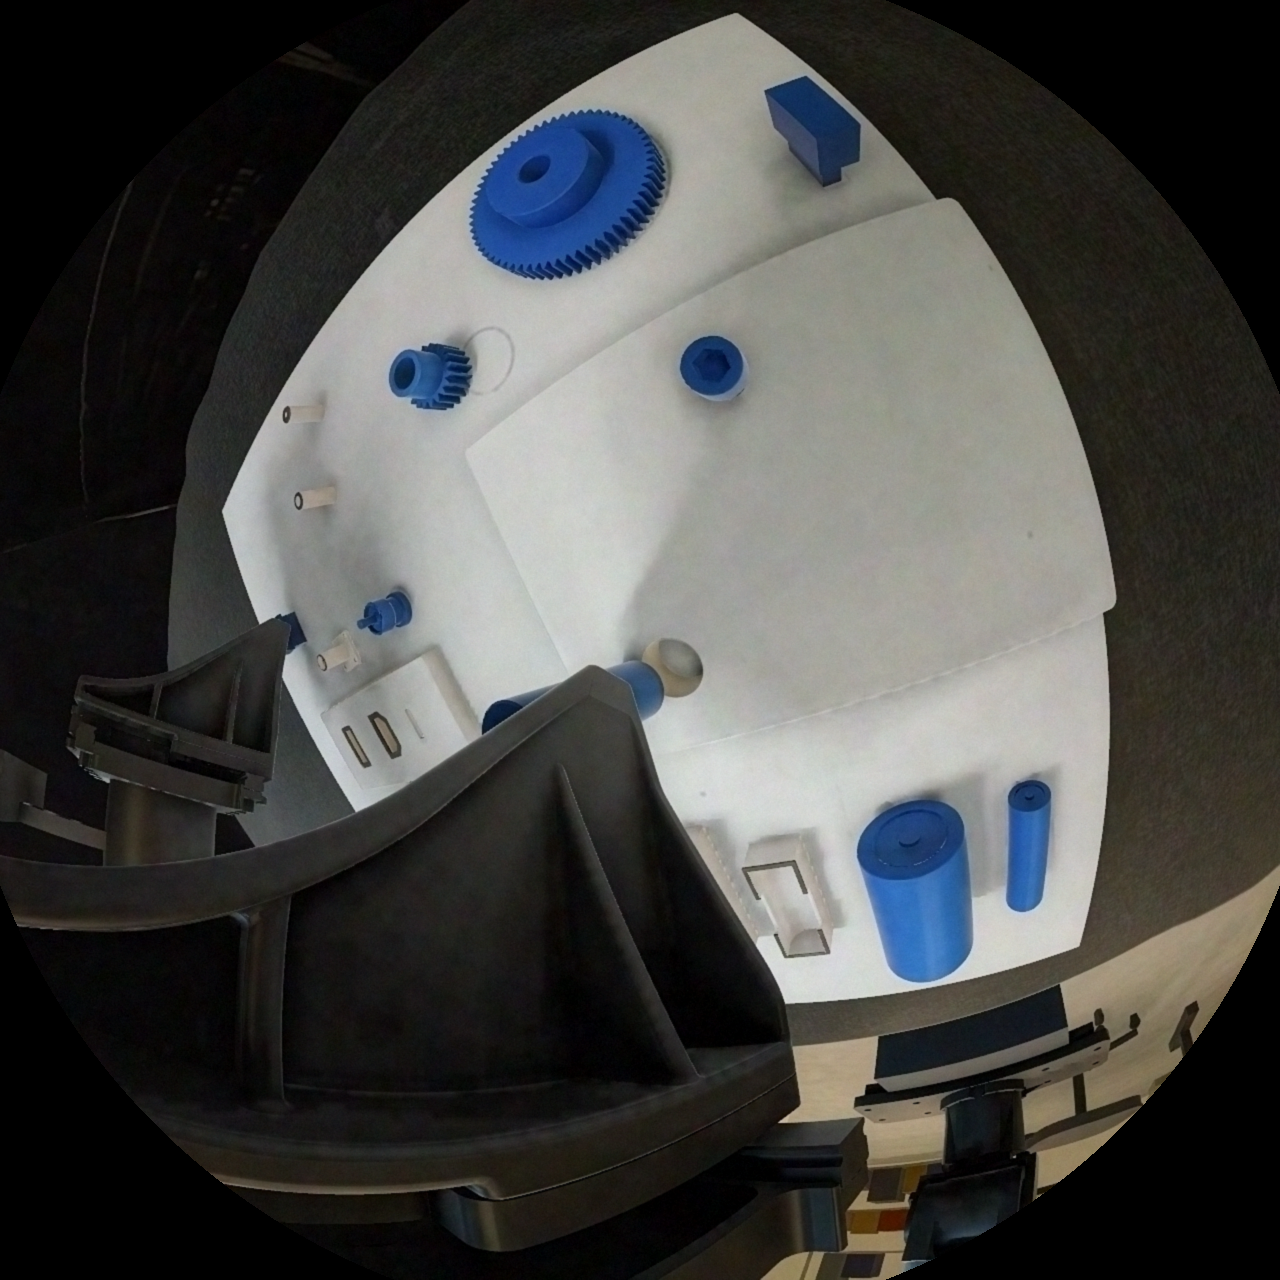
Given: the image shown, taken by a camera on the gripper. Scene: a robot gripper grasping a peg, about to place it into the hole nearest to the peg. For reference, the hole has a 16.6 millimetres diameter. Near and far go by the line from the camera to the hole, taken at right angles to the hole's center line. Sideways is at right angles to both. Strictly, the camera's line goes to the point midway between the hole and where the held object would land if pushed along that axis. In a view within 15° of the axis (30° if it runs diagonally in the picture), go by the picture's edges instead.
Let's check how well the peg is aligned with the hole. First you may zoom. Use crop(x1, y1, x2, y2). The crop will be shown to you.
crop(540, 570, 760, 790)
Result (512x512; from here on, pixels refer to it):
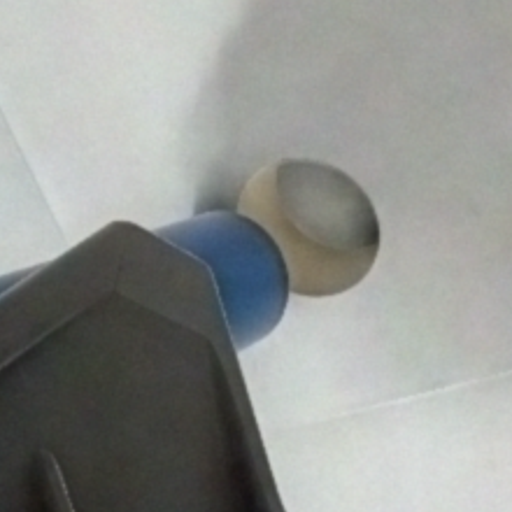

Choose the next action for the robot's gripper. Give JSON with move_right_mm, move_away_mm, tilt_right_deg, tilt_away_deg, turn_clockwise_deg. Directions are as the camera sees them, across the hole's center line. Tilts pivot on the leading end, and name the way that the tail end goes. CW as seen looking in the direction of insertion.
{"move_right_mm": 3.3, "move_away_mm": -9.5, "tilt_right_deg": 13, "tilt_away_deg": 6, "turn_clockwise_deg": 0}
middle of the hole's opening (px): [306, 229]
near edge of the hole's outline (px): [350, 178]
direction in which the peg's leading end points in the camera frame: [0.47, -0.11, 0.88]
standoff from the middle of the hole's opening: 3.6 mm
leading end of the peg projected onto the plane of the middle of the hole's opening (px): [239, 265]
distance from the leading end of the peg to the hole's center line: 10.1 mm
